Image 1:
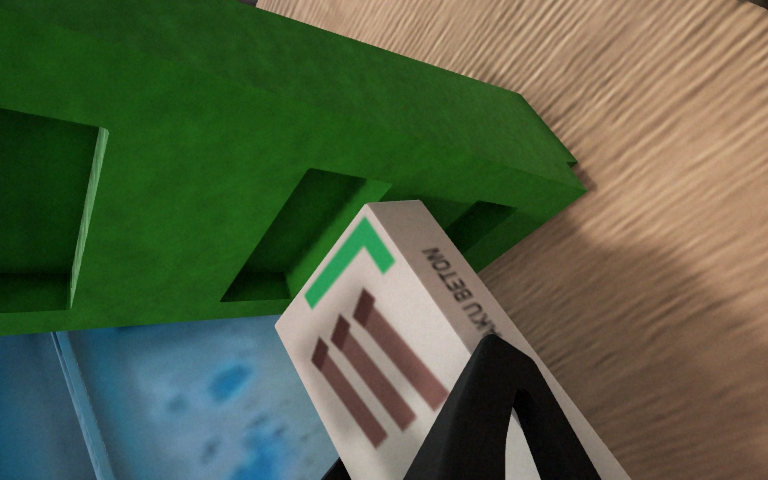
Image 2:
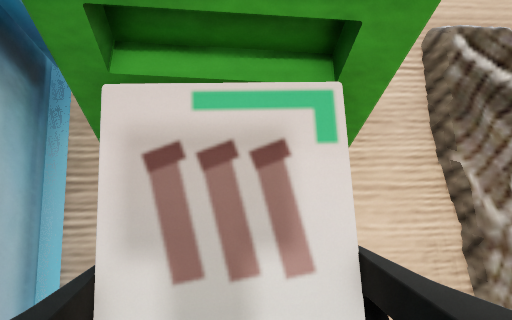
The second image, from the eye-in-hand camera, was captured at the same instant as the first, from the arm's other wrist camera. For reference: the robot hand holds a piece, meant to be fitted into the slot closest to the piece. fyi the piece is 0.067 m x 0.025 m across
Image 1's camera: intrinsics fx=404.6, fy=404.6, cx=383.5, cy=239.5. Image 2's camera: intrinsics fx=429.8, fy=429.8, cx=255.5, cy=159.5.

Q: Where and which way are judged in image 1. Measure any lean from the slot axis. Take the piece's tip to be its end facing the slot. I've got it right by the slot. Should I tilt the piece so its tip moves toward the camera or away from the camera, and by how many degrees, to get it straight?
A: Tip away from the camera, 4°
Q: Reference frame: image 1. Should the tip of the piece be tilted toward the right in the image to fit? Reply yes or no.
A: yes
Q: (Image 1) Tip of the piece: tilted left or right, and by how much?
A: Left by 11°
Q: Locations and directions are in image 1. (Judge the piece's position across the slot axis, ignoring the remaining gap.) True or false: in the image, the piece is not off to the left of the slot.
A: True
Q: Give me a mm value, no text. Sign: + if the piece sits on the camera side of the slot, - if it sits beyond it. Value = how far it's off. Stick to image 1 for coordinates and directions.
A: -8
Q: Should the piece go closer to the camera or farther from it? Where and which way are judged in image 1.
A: Closer
